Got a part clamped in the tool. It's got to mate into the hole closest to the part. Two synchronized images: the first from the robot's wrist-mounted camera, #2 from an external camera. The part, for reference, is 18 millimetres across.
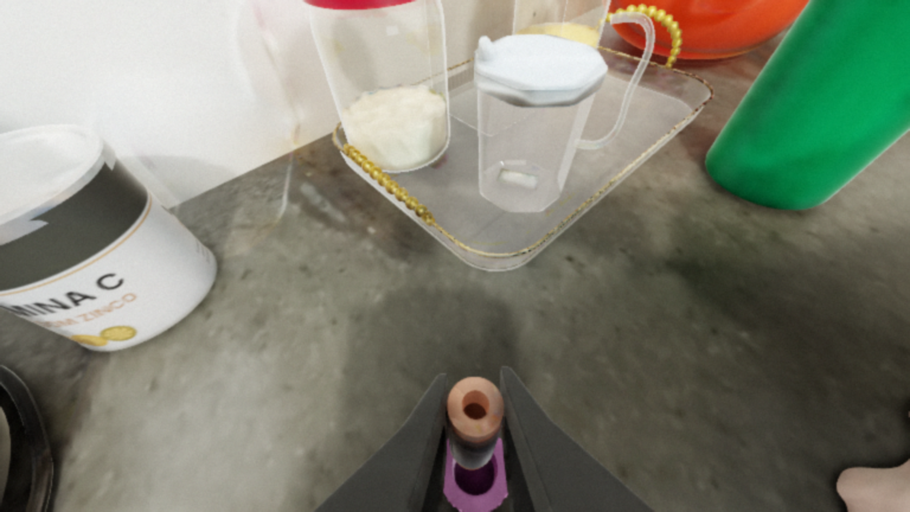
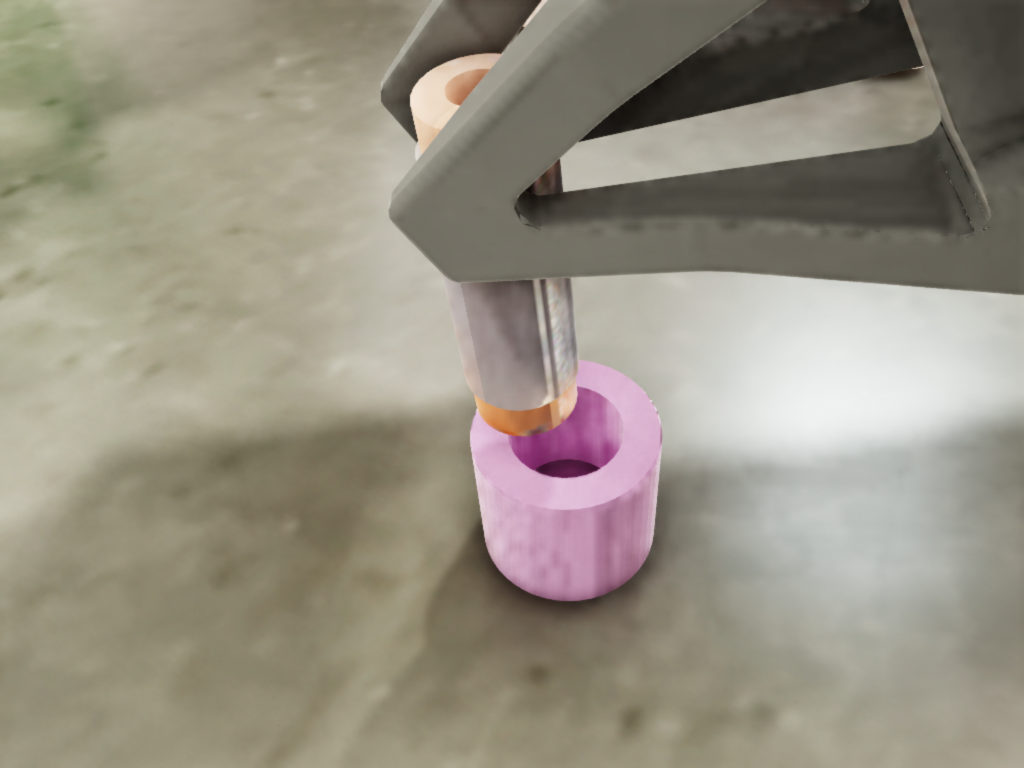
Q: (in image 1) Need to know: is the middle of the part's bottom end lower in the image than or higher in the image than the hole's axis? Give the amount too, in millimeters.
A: higher, 6.2 mm
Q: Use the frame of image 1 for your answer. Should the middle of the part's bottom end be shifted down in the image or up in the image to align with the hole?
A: down
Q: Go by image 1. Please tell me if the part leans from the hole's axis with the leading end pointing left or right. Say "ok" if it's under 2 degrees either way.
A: ok
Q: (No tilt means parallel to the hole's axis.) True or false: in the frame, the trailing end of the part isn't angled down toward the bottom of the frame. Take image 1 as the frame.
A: True
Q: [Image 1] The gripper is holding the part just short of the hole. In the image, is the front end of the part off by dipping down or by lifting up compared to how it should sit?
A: down
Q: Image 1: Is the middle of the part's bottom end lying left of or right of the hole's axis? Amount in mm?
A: left, 1.4 mm
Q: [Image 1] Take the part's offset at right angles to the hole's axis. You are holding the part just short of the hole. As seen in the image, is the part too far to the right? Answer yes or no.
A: No
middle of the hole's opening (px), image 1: (474, 467)
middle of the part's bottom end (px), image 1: (471, 447)
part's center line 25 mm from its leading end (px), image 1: (472, 432)
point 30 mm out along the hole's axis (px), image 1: (475, 458)
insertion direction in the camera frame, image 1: [0.04, 0.61, 0.79]
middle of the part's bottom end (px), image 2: (526, 397)
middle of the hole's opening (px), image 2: (565, 430)
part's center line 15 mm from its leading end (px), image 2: (516, 334)
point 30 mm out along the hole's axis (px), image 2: (561, 307)
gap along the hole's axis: 11.2 mm
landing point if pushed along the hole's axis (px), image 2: (530, 439)
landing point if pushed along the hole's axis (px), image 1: (471, 450)
